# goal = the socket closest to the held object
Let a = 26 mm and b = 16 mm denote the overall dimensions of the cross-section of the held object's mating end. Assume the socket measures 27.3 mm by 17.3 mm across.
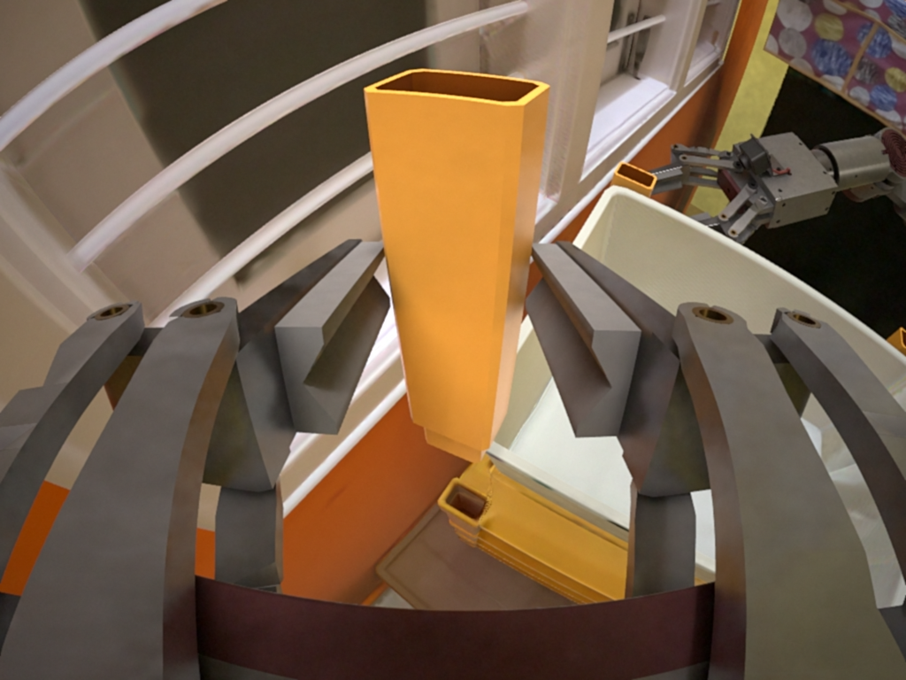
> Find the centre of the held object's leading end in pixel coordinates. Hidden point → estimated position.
(459, 438)
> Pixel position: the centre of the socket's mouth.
(465, 502)
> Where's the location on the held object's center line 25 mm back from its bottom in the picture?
(459, 407)
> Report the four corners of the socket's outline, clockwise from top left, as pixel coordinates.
(456, 483), (486, 501), (474, 520), (443, 502)
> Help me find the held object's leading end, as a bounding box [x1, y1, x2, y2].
[423, 413, 493, 465]
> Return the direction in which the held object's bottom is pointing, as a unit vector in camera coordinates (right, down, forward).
[0.01, 0.67, 0.75]
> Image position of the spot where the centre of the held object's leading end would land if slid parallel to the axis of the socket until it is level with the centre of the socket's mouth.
(464, 492)
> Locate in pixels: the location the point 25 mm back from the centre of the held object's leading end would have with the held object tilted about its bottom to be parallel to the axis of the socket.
(457, 419)
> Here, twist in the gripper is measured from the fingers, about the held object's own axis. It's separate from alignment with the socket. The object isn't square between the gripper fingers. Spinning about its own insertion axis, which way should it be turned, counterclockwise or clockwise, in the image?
counterclockwise
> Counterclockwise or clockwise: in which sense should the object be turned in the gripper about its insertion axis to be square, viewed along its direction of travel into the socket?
Counterclockwise
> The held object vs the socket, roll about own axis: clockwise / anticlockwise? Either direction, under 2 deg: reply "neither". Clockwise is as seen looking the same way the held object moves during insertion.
Anticlockwise
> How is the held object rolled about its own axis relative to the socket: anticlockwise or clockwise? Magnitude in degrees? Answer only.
7 deg anticlockwise
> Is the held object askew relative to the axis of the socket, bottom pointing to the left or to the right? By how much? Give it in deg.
2 deg left
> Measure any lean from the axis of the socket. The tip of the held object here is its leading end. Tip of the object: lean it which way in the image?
Right
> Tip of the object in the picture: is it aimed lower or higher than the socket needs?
lower
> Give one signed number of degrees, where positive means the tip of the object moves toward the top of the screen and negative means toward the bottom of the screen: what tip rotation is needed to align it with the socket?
12
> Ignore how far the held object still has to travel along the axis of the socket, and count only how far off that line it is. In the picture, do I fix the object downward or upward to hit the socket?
Fix it downward in the picture.
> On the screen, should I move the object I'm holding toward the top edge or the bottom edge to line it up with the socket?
bottom
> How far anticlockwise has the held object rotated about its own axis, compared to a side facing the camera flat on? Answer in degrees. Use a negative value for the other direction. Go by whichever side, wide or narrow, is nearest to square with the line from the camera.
-25
